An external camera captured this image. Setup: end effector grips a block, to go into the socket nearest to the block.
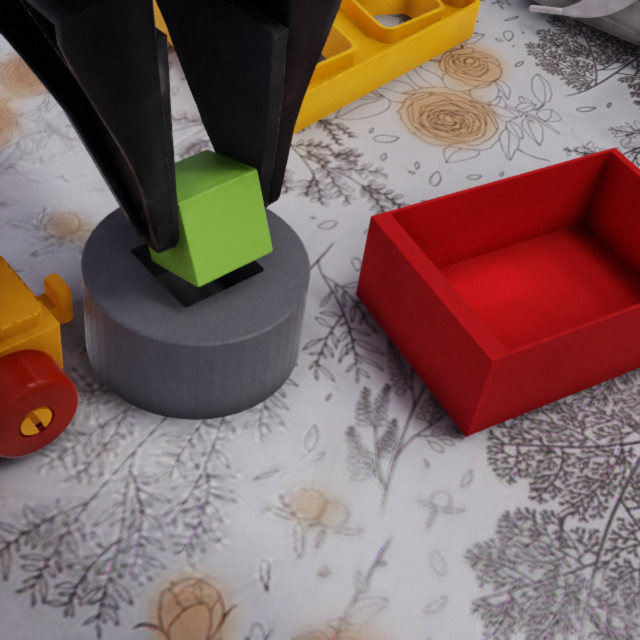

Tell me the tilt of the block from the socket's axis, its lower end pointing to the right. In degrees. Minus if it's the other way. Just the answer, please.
+14

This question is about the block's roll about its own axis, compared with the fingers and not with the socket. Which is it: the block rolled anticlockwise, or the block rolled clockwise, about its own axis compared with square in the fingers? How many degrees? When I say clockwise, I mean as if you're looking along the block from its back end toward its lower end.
Clockwise, 1 deg

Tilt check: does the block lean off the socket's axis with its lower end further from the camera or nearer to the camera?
Nearer

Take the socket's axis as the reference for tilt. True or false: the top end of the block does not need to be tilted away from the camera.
True

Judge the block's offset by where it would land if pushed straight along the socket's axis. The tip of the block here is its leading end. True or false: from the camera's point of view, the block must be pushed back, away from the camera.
True

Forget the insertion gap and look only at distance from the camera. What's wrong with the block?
Too close to the camera.

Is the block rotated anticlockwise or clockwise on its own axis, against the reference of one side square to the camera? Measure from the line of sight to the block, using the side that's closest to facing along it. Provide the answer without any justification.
Anticlockwise

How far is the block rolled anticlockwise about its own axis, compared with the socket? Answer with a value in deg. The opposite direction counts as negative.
-1

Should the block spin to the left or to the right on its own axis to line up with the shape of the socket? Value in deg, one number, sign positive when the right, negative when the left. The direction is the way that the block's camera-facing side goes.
+1

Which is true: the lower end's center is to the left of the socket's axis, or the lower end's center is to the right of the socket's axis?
Right

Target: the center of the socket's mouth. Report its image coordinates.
[197, 260]

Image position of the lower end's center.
[212, 257]

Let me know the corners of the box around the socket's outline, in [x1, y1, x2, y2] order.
[129, 216, 265, 308]

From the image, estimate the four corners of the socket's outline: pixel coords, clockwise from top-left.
[129, 250], [208, 216], [265, 270], [185, 308]

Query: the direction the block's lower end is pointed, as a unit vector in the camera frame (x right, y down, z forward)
[0.15, 0.85, 0.51]

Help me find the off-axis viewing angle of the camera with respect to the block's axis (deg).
64 deg

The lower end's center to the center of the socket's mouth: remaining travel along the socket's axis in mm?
6 mm

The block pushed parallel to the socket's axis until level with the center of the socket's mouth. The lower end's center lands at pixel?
[211, 272]

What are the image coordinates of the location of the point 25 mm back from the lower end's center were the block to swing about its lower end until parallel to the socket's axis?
[216, 186]
